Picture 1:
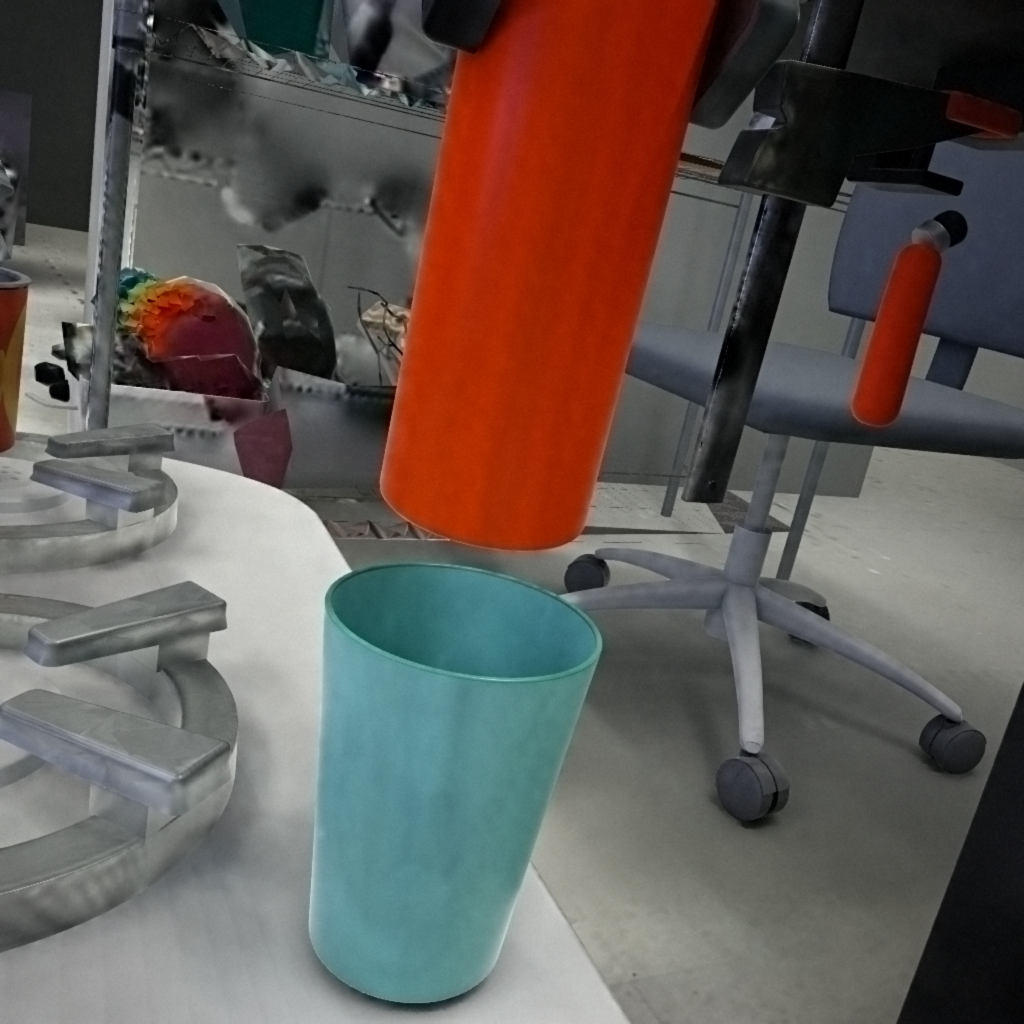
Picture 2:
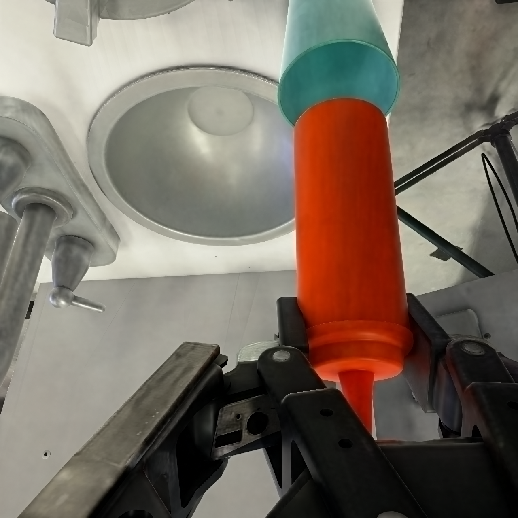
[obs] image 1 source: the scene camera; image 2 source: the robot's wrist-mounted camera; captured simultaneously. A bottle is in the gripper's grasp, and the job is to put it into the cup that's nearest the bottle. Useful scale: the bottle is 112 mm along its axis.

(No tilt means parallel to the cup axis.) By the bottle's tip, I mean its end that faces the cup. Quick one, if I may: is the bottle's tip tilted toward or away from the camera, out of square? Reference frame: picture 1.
Away

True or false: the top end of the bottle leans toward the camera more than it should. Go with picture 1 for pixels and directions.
True

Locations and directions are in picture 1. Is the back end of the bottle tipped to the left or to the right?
right

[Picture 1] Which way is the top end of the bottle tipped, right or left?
It's tipped right.

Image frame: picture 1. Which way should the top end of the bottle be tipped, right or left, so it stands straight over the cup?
It should be tipped left.

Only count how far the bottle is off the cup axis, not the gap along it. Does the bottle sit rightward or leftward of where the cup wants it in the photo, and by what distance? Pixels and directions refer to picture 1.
Leftward, 0.7 mm

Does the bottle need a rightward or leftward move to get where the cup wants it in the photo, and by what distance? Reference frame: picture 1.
Rightward, 0.7 mm
